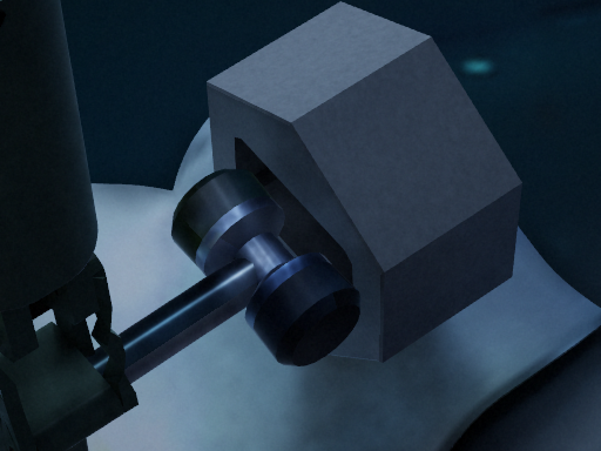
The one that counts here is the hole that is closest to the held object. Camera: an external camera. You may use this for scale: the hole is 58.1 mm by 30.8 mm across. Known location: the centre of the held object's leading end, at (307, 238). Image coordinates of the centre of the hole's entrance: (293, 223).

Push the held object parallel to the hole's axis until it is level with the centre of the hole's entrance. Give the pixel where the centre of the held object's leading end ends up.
(326, 226)
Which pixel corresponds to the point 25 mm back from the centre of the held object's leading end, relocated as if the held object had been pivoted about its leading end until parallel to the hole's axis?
(236, 283)
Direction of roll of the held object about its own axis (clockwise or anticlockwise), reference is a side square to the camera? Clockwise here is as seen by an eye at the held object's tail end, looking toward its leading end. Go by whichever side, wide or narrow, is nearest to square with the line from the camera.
Anticlockwise
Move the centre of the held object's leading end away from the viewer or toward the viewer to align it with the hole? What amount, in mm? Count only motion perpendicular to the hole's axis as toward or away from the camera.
24 mm away
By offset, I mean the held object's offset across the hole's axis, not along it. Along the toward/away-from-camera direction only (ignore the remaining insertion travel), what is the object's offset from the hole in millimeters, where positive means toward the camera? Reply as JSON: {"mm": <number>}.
{"mm": 24}
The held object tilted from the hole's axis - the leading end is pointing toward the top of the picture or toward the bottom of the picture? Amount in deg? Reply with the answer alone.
0.9 deg up
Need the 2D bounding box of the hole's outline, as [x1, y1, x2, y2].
[233, 130, 353, 317]
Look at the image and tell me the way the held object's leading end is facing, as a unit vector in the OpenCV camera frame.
[0.79, -0.52, 0.32]
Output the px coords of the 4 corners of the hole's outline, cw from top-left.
(233, 130), (353, 259), (352, 317), (237, 190)
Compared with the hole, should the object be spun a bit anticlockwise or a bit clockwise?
anticlockwise
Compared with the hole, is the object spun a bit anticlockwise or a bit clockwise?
clockwise
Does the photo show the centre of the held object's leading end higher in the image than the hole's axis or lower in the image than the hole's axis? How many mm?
6 mm lower
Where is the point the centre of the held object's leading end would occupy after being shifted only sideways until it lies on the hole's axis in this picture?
(274, 235)
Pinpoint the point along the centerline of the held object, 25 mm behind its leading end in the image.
(236, 285)
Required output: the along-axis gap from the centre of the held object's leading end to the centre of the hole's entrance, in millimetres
7
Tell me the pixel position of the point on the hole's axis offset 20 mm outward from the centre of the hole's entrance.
(238, 257)
